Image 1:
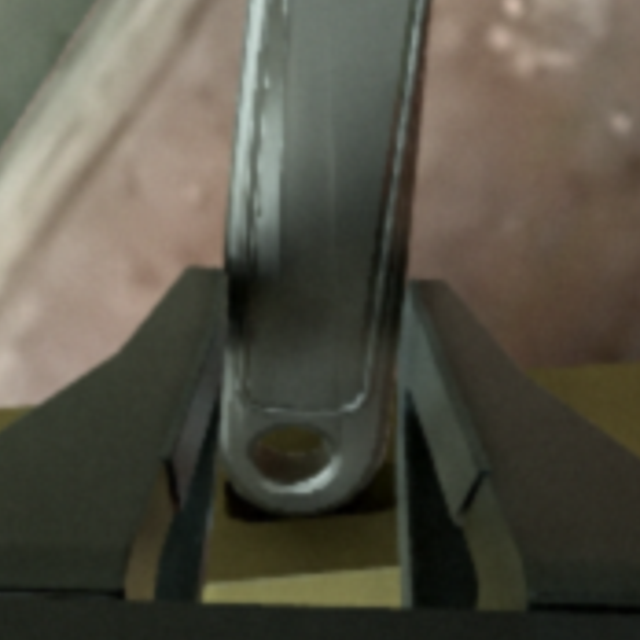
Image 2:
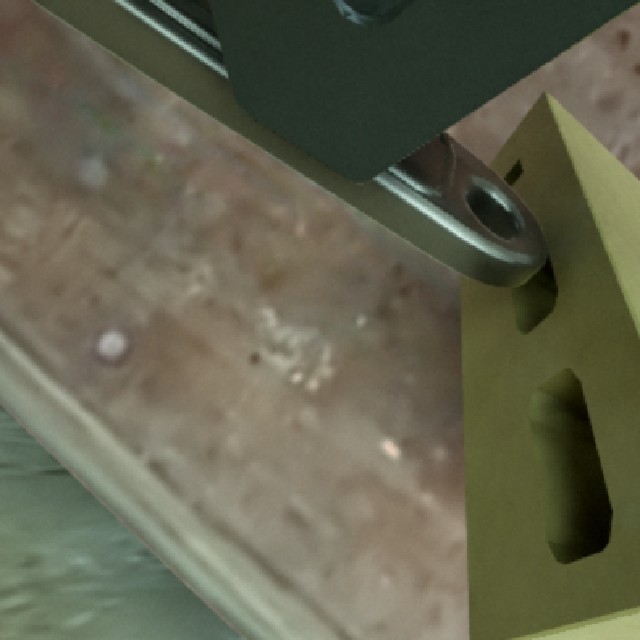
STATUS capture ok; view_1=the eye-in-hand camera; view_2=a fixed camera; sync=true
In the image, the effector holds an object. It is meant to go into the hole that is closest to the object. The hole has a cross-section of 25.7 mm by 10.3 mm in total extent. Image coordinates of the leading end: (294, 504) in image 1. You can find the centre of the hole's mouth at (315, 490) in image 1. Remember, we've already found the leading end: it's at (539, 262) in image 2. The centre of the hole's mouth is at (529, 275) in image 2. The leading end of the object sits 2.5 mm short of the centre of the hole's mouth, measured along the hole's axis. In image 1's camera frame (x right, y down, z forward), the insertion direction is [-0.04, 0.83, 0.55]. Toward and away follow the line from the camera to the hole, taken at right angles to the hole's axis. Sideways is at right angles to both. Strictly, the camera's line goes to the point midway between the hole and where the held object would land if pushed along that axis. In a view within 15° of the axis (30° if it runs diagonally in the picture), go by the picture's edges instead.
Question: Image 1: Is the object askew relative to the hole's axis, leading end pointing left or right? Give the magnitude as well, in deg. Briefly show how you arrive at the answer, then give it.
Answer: Leading end at (294, 504)
50 mm back along its center line: (322, 213)
If it were straight, that would be at (290, 217)
The difference has a component of 31.5 px right
At about 8.29 px/mm, that's 31.5 / 8.29 = 3.8 mm
Its tail end leans asin(3.8 / 50) = 4° that way, so its leading end points left
Answer: left, 4°
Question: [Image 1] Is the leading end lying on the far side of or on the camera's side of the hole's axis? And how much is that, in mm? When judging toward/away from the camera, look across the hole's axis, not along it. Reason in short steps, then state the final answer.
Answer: Image 1: leading end at (294, 504), hole at (315, 490)
Image 2: leading end at (539, 262), hole at (529, 275)
Let g be the gap along the axis, d the offset away from image 1's camera, and s the offset to the right in image 1
s ≈ -2.9 mm
In image 1 it looks -1.8 mm out along the axis: 0.68 g + 0.73 d + 0.01 s = -1.8
In image 2 it looks -2.6 mm across the axis (down is positive): 0.87 d - 0.5 s = -2.6
Solving: g = 2.4 mm, d = -4.7 mm
Answer: camera's side, 4.7 mm
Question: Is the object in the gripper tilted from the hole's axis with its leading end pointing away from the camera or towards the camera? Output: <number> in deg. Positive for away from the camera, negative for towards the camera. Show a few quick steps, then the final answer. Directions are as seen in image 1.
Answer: Leading end at (294, 504)
50 mm back along its center line: (322, 213)
If it were straight, that would be at (290, 217)
The difference has a component of 4.3 px away from the camera
At about 4.97 px/mm, that's 4.3 / 4.97 = 0.9 mm
Its tail end leans asin(0.9 / 50) = 1° that way, so its leading end points towards the camera
Answer: -1
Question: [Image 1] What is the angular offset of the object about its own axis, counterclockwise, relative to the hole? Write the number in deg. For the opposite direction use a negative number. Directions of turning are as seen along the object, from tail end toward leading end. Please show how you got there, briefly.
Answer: Across its leading end, its midline runs from (261, 502) to (327, 505)
Matched to the hole, that would run from (261, 505) to (327, 503)
So it's rolled about 5° clockwise
Answer: -5
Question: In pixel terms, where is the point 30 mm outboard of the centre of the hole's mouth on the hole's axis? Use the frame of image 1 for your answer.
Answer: (314, 331)
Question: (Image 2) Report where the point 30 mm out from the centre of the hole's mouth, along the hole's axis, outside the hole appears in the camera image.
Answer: (381, 178)
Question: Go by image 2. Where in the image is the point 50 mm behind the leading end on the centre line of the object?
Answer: (226, 38)
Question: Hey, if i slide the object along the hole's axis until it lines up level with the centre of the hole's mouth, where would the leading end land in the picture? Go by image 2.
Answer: (549, 269)
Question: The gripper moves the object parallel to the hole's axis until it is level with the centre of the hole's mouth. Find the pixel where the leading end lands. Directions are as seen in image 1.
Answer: (294, 516)
